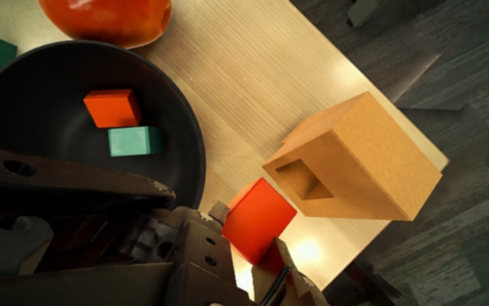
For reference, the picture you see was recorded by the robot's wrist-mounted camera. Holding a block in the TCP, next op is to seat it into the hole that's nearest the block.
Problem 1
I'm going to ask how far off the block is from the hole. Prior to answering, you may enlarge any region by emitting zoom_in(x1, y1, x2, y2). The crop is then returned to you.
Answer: zoom_in(190, 90, 390, 290)
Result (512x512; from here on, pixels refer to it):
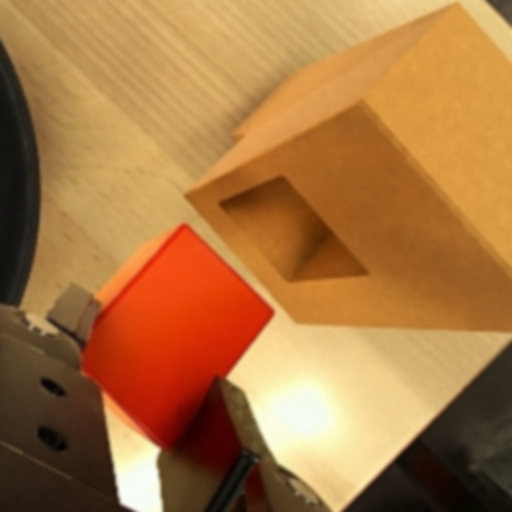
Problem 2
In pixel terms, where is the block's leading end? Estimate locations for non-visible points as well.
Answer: x=203, y=273
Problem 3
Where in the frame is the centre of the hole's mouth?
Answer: x=285, y=234
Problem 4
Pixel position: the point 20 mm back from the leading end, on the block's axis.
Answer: x=148, y=338
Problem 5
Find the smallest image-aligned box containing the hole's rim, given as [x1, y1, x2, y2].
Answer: [216, 174, 371, 282]
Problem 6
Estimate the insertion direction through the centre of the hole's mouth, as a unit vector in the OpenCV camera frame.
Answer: [0.70, -0.62, 0.34]
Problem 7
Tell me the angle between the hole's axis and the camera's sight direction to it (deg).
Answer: 65.3
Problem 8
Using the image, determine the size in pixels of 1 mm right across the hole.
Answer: 4.2
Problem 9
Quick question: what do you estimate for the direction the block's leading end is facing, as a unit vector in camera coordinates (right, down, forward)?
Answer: [0.66, -0.67, 0.35]
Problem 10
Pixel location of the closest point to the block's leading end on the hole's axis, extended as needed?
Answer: x=226, y=296
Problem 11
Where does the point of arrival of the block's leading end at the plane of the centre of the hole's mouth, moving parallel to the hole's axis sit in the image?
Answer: x=262, y=213
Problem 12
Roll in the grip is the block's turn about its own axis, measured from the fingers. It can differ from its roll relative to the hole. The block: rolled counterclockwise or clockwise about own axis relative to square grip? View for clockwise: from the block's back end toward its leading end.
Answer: Clockwise
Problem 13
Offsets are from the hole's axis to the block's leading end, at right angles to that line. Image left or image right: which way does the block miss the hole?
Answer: Image left
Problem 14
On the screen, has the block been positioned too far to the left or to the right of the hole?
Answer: It has been positioned too far to the left.
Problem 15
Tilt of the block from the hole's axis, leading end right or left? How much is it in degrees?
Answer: 3.7 degrees left
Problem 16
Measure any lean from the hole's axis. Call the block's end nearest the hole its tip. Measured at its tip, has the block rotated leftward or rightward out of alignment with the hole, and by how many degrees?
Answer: Leftward, 3.7°
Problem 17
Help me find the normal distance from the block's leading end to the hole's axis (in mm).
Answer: 8
